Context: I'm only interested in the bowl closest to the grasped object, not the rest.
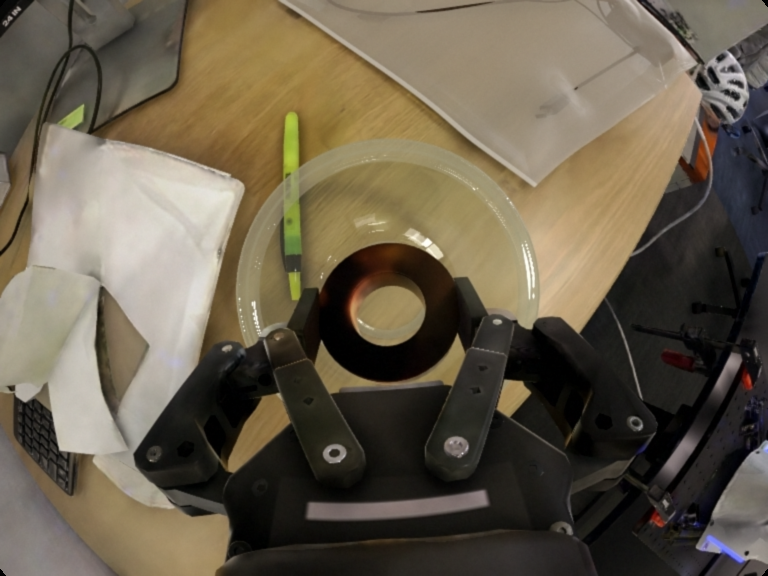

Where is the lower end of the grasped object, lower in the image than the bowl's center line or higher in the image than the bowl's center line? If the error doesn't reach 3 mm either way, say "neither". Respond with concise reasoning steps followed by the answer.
Leading end at (391, 318), bowl at (393, 292)
Gap along the axis ≈ 14.1 mm
Pushed straight in, it lands at (390, 316)
Its miss has a component of 23.5 px toward the bottom of the picture
Scale that way ≈ 1.85 px/mm
Offset = 23.5 / 1.85 = 12.7 mm
Final answer: lower
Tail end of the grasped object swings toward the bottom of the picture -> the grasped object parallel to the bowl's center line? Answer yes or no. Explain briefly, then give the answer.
Leading end at (391, 318)
10 mm back along its center line: (389, 313)
If it were straight, that would be at (392, 320)
The difference has a component of 7.6 px toward the top of the picture
At about 2.13 px/mm, that's 7.6 / 2.13 = 3.6 mm
Its tail end leans asin(3.6 / 10) = 21° that way, so its leading end points toward the bottom of the picture
Final answer: yes
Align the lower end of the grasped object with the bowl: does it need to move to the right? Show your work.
Leading end at (391, 318), bowl at (393, 292)
Gap along the axis ≈ 14.1 mm
Pushed straight in, it lands at (390, 316)
Its miss has a component of 3.5 px to the left
Scale that way ≈ 1.85 px/mm
Offset = 3.5 / 1.85 = 1.9 mm
Final answer: yes
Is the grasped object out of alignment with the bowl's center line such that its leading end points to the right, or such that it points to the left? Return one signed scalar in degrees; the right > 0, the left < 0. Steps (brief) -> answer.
Leading end at (391, 318)
10 mm back along its center line: (389, 313)
If it were straight, that would be at (392, 320)
The difference has a component of 3.0 px to the left
At about 2.14 px/mm, that's 3.0 / 2.14 = 1.4 mm
Its tail end leans asin(1.4 / 10) = 8° that way, so its leading end points to the right
Final answer: +8
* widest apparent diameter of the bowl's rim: 271 px
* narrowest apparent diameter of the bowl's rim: 268 px
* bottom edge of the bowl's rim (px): (393, 427)
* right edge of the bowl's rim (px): (527, 292)
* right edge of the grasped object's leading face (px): (457, 315)
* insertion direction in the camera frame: [-0.02, 0.00, 1.00]
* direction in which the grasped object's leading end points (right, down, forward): [0.12, 0.35, 0.93]
